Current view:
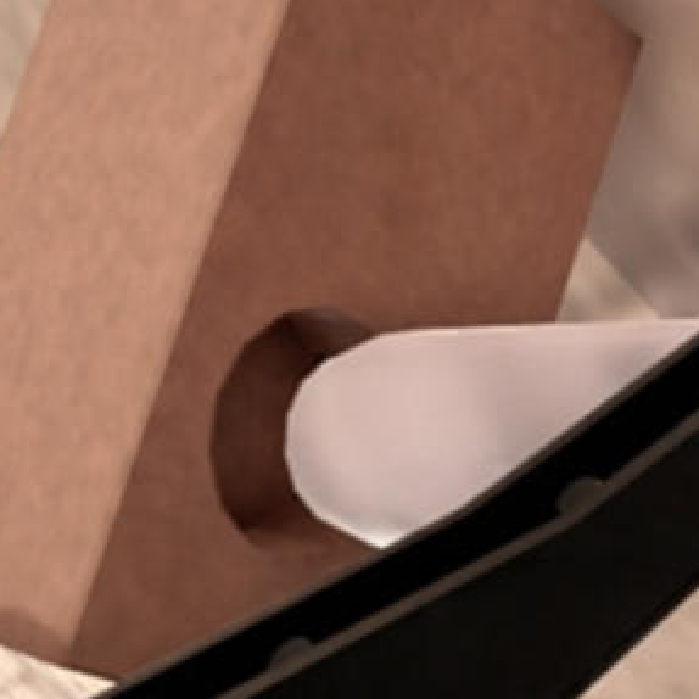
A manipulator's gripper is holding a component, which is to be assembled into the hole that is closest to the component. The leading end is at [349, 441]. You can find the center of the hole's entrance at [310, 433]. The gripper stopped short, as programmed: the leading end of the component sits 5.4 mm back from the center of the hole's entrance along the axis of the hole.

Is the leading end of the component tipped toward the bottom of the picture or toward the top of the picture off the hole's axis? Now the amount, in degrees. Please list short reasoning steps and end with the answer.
Leading end at [349, 441]
10 mm back along its center line: [436, 443]
If it were straight, that would be at [434, 459]
The difference has a component of 16.2 px toward the top of the picture
At about 12.69 px/mm, that's 16.2 / 12.69 = 1.3 mm
Its rear end leans asin(1.3 / 10) = 7° that way, so its leading end points toward the bottom of the picture
So: Down, 7 degrees
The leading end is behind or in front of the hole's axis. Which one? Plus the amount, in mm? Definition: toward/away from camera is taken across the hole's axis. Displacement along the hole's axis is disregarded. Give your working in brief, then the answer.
Leading end at [349, 441], hole at [310, 433]
Gap along the axis ≈ 5.4 mm
Pushed straight in, it lands at [306, 433]
Its miss has a component of 4.5 px toward the viewer
Scale that way ≈ 8.92 px/mm
Offset = 4.5 / 8.92 = 0.5 mm
So: In front, 0.5 mm
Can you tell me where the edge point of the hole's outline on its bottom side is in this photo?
[285, 558]
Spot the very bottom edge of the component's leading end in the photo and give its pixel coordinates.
[339, 531]
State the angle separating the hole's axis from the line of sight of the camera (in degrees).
42 degrees
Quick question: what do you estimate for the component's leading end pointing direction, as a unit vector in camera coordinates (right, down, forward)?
[-0.75, -0.03, 0.66]
